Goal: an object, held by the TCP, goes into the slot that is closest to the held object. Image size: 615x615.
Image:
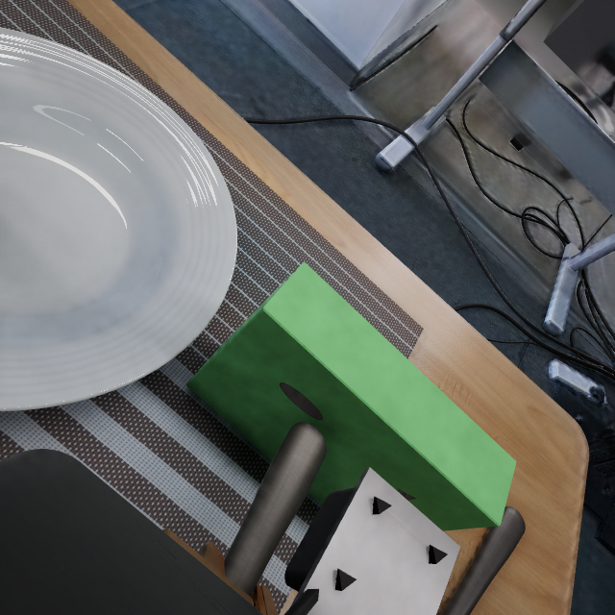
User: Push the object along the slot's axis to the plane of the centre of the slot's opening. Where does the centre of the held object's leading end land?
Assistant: (319, 422)
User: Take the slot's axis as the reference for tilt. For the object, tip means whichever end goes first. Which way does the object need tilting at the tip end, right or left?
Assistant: Right
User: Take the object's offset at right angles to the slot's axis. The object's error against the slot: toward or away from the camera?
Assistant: Away
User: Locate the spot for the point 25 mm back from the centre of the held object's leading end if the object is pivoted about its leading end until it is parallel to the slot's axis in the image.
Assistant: (286, 475)
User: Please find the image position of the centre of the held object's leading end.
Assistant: (315, 428)
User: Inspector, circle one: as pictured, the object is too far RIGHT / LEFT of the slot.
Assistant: Right
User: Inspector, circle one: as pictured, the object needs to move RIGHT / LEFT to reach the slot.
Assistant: Left
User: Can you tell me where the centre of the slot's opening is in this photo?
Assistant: (301, 401)
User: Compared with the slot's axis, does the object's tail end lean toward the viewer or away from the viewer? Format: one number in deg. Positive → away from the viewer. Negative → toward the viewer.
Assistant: -10
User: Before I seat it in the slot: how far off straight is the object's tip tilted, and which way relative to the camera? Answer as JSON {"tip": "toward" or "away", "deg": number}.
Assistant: {"tip": "away", "deg": 10}
